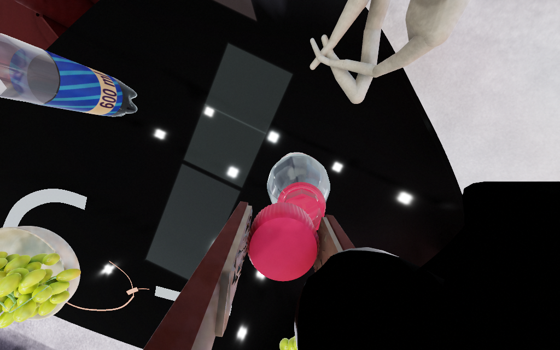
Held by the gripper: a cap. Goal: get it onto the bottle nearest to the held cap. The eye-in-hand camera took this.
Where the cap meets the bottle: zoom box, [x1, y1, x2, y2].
[200, 160, 350, 310]
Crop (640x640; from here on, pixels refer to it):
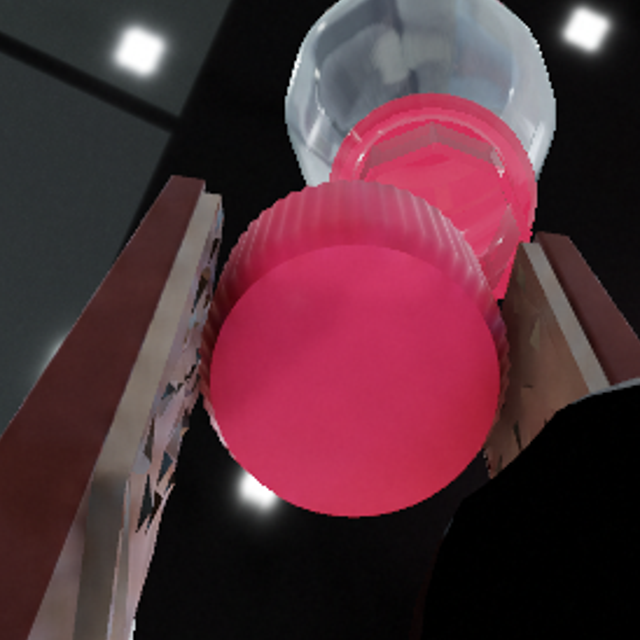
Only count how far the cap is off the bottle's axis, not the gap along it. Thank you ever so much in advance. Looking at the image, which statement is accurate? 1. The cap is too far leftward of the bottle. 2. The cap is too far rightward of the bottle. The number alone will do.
1
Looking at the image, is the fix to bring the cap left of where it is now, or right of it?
The fix is to bring it right.
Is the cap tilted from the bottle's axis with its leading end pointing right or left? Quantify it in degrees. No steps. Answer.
left, 4°
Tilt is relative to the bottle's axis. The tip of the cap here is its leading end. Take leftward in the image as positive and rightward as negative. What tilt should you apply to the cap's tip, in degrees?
-4°
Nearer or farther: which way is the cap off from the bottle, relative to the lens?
Farther
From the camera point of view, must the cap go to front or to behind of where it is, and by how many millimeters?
To front, 2 mm
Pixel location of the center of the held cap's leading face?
[351, 309]
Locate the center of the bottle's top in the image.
[436, 233]
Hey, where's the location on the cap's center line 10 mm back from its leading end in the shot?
[353, 352]
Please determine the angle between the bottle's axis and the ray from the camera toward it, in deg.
20°
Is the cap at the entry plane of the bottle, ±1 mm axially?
no
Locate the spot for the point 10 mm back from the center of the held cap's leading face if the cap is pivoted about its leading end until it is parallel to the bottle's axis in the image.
[346, 353]
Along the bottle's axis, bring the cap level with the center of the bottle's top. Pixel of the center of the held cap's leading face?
[358, 250]
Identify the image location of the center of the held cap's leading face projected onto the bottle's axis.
[445, 289]
